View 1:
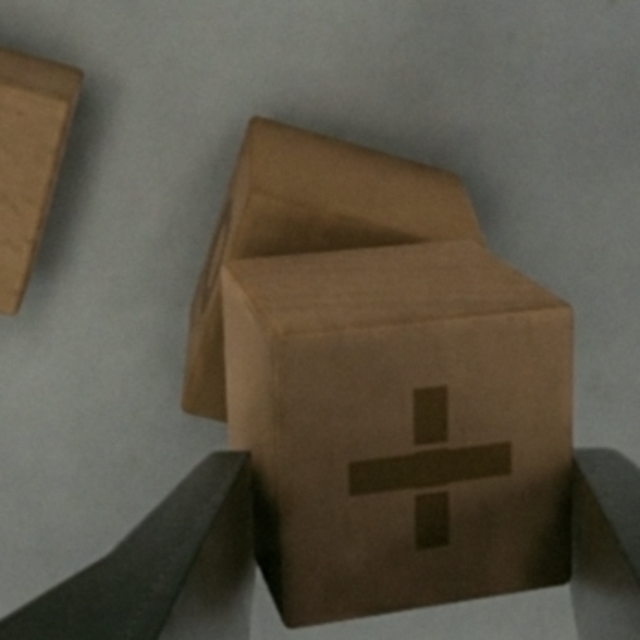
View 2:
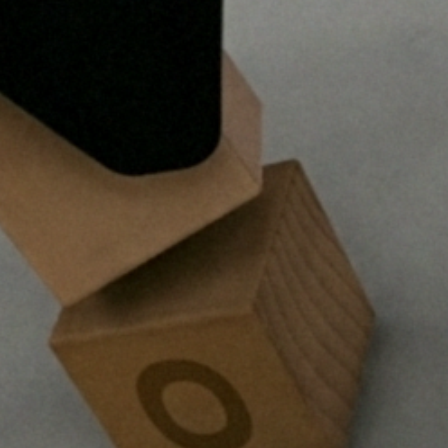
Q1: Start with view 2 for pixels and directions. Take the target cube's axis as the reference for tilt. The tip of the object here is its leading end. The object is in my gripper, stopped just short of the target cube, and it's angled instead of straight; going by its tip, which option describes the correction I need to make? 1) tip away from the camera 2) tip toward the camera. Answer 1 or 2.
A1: 1

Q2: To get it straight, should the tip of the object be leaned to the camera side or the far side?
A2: Lean it 13.0° to the far side.

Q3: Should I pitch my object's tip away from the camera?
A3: Yes.

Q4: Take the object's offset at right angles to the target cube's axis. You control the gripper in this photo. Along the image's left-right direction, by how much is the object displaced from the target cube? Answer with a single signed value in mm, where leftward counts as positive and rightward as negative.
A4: -2.3 mm

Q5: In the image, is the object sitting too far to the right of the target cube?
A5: Yes

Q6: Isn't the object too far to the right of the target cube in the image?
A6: Yes

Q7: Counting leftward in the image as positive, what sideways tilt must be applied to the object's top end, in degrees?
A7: -6.5°

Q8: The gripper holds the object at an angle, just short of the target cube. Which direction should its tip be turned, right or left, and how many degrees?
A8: Left, 6.5 degrees

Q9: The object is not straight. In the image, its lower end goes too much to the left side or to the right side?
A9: right

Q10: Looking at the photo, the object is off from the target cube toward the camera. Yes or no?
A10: No
